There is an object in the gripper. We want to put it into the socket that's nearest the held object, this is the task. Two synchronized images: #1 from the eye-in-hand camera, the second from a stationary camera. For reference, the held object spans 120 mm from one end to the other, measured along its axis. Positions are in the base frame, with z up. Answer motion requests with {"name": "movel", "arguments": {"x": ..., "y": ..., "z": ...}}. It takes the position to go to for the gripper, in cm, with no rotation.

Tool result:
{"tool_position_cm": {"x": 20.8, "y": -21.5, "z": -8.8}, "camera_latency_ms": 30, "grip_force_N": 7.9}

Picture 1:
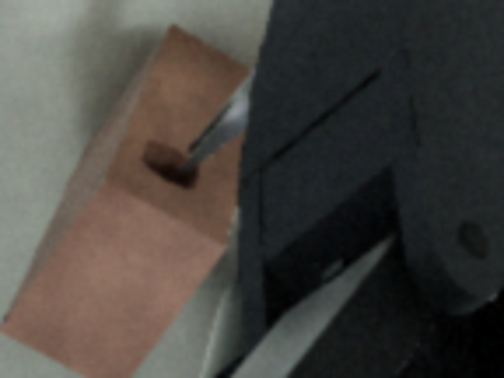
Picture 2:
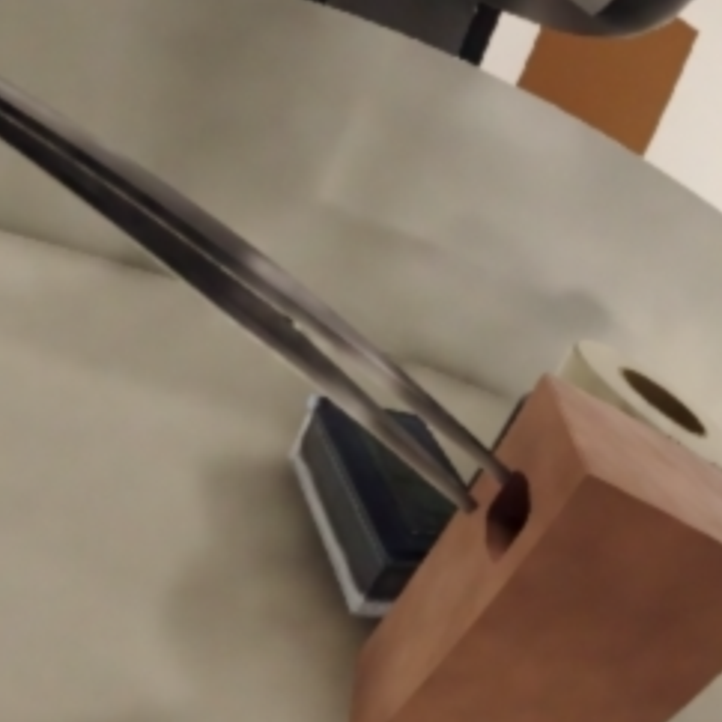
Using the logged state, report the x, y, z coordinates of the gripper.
{"x": 20.8, "y": -21.5, "z": -8.8}
